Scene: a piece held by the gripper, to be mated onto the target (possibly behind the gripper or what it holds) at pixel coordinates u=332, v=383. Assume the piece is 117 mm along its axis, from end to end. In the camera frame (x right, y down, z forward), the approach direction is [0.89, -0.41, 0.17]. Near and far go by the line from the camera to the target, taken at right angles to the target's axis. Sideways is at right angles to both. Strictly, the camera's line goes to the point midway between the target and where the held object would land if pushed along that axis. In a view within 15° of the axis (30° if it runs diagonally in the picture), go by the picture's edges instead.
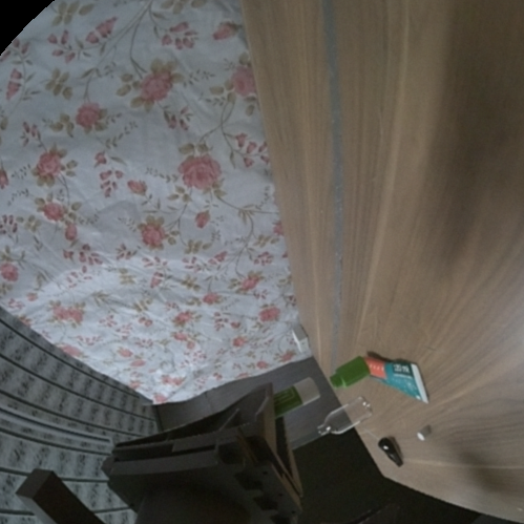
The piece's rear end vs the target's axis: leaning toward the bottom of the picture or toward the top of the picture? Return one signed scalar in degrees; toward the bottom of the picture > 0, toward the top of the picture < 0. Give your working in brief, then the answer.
Leading end at [314, 387]
20 mm back along its center line: [290, 398]
If it were straight, that would be at [290, 399]
The difference has a component of 0.1 px toward the top of the picture
At about 1.33 px/mm, that's 0.1 / 1.33 = 0.1 mm
Its rear end leans asin(0.1 / 20) = 0° that way
Answer: 0
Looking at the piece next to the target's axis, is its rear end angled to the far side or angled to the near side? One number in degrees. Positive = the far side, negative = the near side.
-6
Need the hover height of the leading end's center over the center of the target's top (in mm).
12.4
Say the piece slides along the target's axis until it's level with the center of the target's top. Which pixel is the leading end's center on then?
[329, 379]
